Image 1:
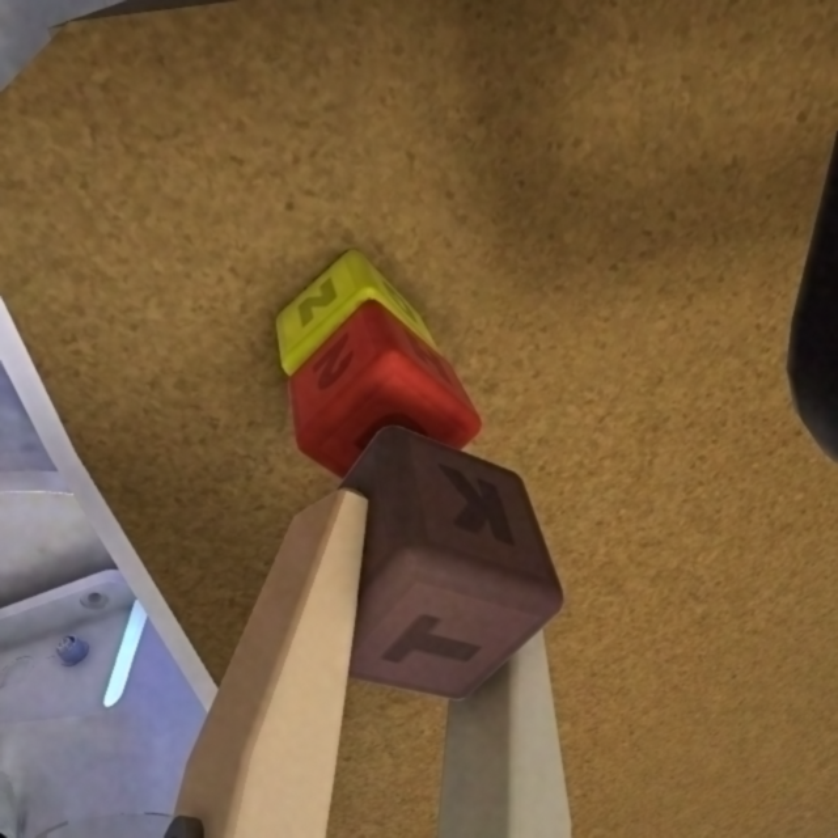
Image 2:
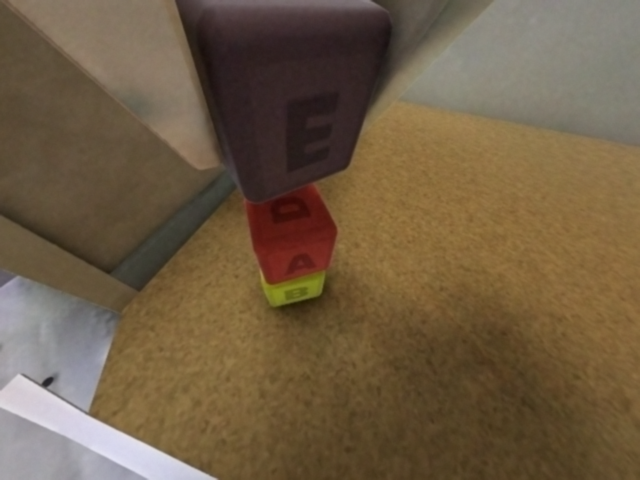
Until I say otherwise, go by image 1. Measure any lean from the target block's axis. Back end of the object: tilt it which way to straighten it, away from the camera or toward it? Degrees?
Toward the camera, 4.9°

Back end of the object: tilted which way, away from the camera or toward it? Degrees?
Away from the camera, 4.9°

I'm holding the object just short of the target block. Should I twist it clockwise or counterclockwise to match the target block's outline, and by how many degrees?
Clockwise, 15.5 degrees.

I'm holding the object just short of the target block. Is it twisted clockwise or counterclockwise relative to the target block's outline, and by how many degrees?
Counterclockwise, 15.5 degrees.

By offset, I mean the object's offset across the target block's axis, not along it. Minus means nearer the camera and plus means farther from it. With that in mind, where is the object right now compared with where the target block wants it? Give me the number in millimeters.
-2 mm

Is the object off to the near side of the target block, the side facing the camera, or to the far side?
near

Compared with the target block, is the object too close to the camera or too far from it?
Too close

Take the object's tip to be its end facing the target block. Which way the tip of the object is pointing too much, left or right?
It points too much to the right.

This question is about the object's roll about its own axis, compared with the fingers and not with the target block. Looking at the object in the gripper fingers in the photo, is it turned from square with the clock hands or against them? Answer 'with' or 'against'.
against

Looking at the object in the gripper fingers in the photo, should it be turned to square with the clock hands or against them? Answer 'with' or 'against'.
with

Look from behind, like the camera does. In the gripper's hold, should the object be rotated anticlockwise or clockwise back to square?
It should be rotated clockwise by 6.0 degrees.
